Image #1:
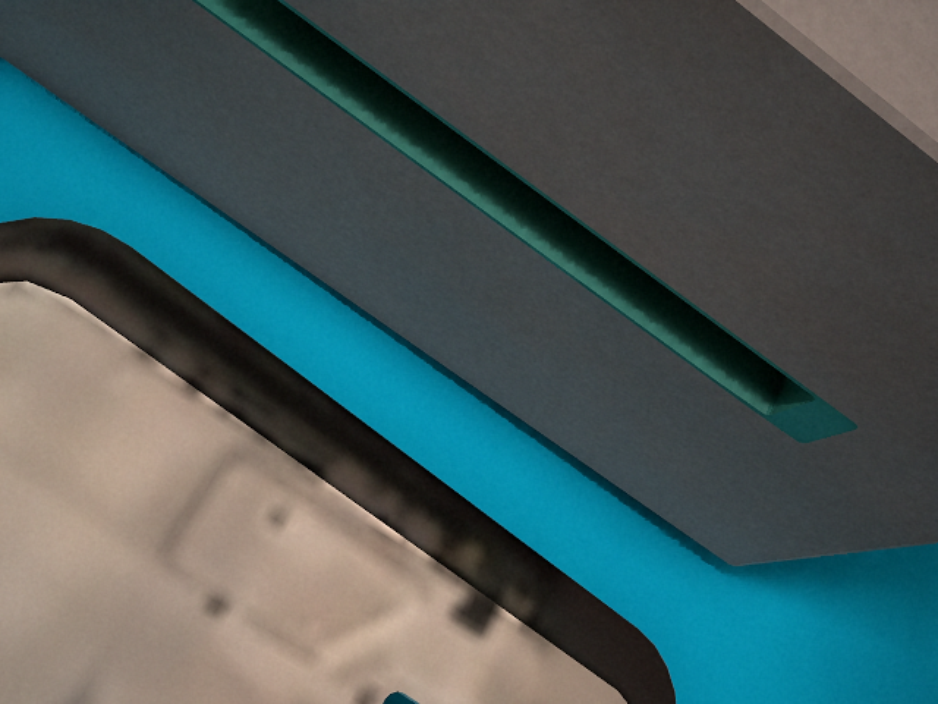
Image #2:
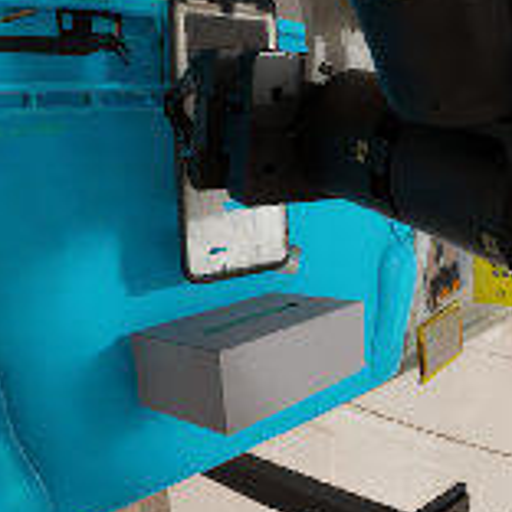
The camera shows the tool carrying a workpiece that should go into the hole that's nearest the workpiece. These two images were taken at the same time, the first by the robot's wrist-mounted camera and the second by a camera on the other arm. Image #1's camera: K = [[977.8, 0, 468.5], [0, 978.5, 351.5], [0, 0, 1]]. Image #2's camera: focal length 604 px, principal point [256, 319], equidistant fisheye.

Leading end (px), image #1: [395, 459]
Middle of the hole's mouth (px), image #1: [484, 183]
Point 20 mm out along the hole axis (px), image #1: [372, 353]
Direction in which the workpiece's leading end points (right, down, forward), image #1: [0.47, -0.78, 0.42]
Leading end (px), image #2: [239, 276]
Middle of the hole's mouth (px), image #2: [254, 316]
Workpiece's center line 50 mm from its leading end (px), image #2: [232, 190]
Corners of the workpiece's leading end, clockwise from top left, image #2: [188, 285], [278, 267], [285, 268], [194, 286]
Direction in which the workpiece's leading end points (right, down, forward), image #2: [0.07, 0.97, 0.25]
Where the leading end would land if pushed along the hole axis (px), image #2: [242, 318]
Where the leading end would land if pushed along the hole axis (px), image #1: [529, 241]
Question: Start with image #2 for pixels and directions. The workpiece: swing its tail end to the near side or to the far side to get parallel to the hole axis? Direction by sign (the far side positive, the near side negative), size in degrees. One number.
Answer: 1
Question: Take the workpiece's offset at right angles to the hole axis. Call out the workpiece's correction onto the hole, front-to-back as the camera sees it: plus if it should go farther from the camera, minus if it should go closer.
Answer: +2 mm
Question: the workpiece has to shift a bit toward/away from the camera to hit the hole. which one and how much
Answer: away, 2 mm
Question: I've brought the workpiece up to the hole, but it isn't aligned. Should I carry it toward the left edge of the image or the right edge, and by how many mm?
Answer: The right edge, 7 mm
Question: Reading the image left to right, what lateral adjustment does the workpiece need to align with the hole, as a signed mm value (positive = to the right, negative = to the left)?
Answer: +7 mm
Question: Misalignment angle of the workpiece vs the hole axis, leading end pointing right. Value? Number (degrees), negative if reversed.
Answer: 0
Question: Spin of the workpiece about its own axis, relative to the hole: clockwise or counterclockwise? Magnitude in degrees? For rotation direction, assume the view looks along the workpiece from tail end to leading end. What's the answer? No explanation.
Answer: Clockwise, 10°
